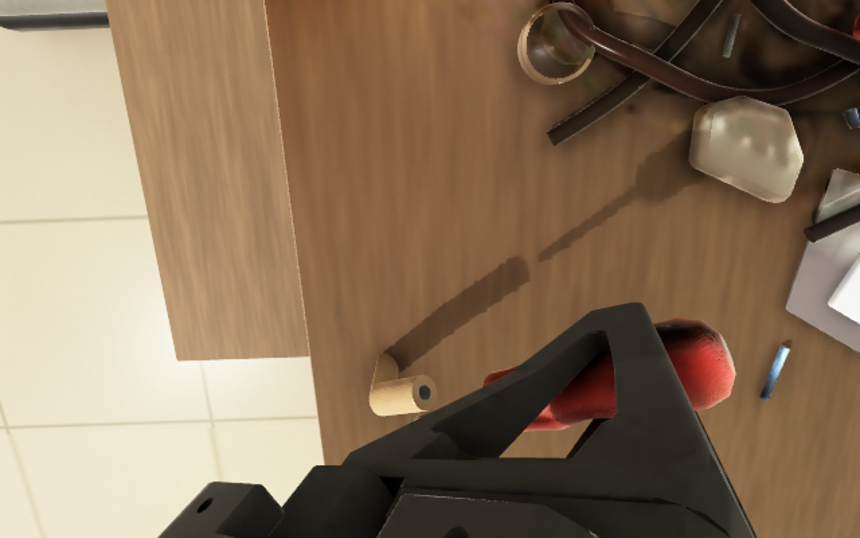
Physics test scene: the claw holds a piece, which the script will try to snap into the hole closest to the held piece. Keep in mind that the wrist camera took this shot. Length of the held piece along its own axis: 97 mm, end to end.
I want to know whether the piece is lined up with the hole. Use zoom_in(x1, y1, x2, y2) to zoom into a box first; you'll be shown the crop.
zoom_in(320, 360, 460, 500)
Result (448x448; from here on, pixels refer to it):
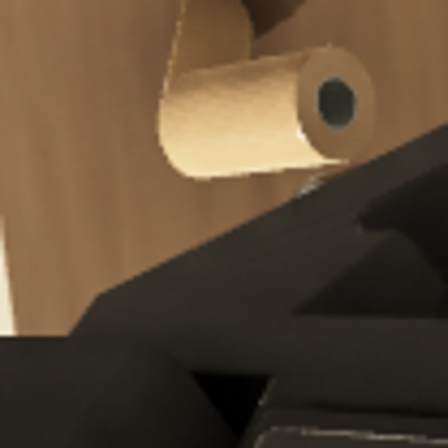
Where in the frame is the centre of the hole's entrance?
(336, 103)
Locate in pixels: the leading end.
(293, 205)
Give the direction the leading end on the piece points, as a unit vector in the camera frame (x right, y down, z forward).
[-0.76, 0.34, 0.56]
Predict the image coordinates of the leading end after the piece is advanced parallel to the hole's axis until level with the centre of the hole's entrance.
(288, 206)
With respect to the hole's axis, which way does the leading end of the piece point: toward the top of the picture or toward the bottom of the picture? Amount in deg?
Hard to tell from this view: somewhere between 18° up and 15° down. A closer look or another angle would help.
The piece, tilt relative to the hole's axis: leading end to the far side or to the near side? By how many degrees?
Can't tell exactly from this view: probably between 18° to the near side and 14° to the far side. I'd look again from closer, or from another side.
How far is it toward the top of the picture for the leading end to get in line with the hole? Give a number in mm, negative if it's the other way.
9.9
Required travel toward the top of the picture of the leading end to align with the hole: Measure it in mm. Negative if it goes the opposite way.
9.9
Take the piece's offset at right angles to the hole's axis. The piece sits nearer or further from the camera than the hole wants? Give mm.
Nearer, 8.6 mm.
